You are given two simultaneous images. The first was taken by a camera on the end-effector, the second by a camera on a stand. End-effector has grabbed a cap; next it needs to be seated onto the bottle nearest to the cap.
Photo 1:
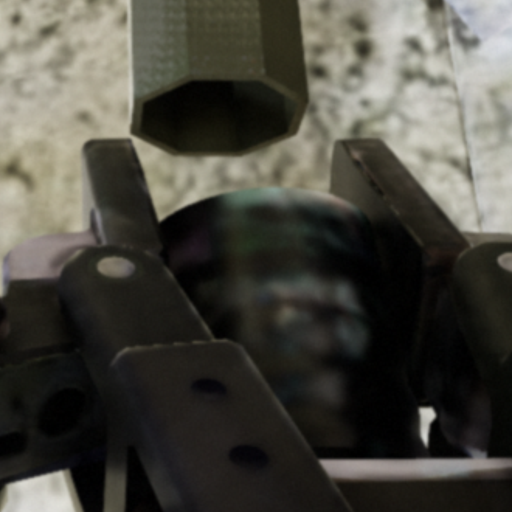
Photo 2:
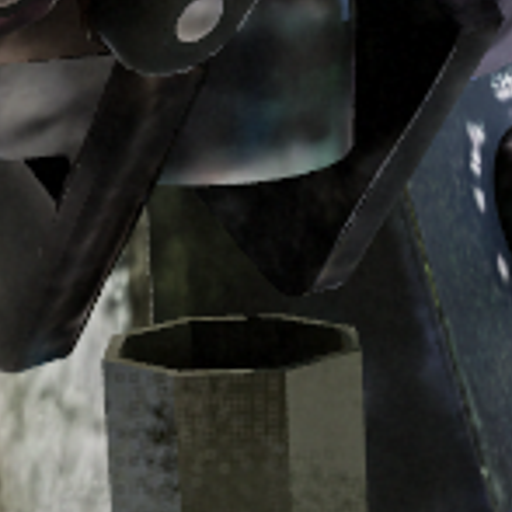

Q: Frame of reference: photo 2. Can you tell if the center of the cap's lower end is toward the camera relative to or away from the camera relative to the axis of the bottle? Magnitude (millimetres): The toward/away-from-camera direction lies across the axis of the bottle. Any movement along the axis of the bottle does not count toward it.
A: toward, 2 mm

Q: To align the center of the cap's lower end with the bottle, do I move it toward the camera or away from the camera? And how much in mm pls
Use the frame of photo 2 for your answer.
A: away, 2 mm

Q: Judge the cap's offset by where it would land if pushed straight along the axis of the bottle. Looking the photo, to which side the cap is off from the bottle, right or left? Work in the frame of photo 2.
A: Left

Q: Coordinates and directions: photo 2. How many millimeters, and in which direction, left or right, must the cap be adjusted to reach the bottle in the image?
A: 3 mm, right

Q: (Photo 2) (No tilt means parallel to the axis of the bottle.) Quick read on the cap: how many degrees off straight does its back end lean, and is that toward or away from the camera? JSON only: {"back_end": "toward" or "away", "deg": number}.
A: {"back_end": "toward", "deg": 8.7}

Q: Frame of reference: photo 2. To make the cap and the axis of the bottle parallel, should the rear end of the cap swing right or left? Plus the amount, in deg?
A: left, 3.3°

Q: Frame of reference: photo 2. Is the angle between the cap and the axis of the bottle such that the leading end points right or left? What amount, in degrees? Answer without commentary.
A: left, 3.3°

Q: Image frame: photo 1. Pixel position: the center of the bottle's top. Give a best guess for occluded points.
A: (216, 118)

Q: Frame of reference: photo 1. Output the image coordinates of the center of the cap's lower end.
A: (253, 251)

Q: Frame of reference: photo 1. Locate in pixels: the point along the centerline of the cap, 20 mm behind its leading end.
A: (278, 391)

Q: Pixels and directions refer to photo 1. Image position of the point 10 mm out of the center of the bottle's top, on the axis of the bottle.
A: (220, 181)

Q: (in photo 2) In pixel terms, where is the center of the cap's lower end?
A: (183, 139)

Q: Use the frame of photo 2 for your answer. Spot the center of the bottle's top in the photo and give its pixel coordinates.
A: (230, 342)

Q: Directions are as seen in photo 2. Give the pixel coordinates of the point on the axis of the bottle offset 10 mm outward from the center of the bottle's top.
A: (225, 239)

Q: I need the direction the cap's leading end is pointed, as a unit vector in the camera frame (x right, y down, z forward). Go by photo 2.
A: [0.00, 0.96, 0.28]

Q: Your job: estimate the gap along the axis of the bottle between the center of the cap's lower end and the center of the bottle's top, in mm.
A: 20 mm

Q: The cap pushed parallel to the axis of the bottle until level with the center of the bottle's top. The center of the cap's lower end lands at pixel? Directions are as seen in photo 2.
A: (194, 349)

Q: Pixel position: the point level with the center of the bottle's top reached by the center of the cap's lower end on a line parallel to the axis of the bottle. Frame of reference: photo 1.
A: (243, 121)
